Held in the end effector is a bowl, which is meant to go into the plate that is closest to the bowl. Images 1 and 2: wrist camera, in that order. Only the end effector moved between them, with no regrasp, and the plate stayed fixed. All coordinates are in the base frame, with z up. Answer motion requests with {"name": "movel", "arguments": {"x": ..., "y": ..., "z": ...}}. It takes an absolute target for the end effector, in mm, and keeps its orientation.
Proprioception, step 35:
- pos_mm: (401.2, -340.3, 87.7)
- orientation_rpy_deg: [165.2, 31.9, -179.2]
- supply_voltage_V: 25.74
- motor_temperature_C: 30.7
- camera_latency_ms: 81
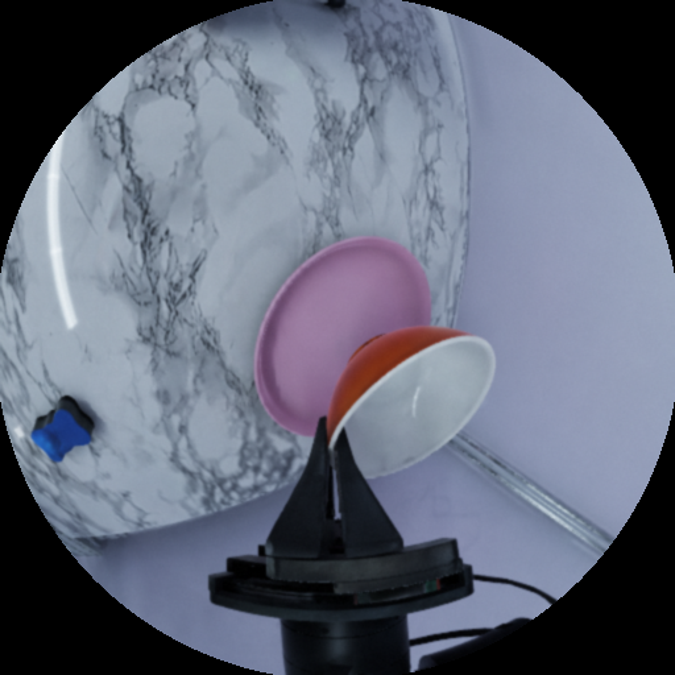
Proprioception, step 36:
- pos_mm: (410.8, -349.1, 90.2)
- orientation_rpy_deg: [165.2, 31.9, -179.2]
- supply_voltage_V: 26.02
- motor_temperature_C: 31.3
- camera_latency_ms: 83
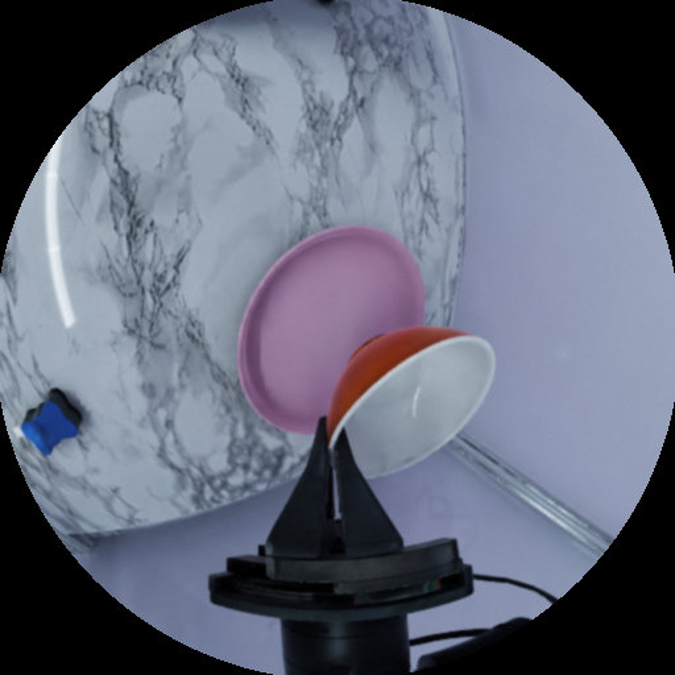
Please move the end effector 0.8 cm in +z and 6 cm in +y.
{"name": "movel", "arguments": {"x": 410.8, "y": -289.1, "z": 98.2}}
